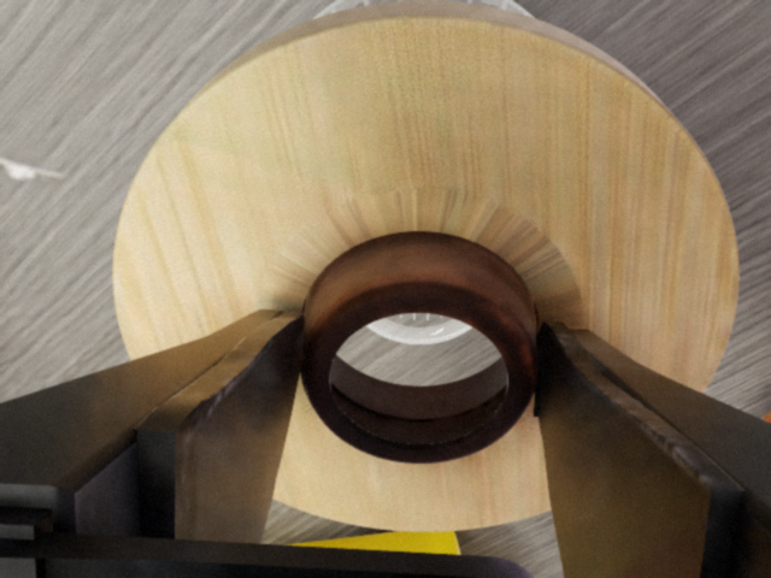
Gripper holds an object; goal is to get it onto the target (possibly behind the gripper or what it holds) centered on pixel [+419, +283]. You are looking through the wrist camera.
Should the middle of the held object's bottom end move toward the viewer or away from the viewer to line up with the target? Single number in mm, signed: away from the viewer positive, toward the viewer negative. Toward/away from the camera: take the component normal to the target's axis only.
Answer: -3.0

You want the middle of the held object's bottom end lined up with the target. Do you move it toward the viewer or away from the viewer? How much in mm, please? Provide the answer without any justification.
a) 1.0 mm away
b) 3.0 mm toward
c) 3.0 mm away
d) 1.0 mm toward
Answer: b

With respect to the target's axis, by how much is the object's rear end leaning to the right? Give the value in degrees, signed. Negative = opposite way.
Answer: 0

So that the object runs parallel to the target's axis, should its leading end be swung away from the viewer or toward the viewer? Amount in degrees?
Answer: 0 degrees

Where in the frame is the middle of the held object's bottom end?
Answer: (418, 301)

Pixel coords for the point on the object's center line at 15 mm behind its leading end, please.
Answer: (418, 344)

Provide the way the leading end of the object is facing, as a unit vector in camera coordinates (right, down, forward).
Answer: [0.04, -0.55, 0.84]

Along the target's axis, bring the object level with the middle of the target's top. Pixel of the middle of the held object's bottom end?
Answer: (418, 295)

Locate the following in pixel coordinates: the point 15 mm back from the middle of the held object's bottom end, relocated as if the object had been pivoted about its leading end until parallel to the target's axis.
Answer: (418, 343)
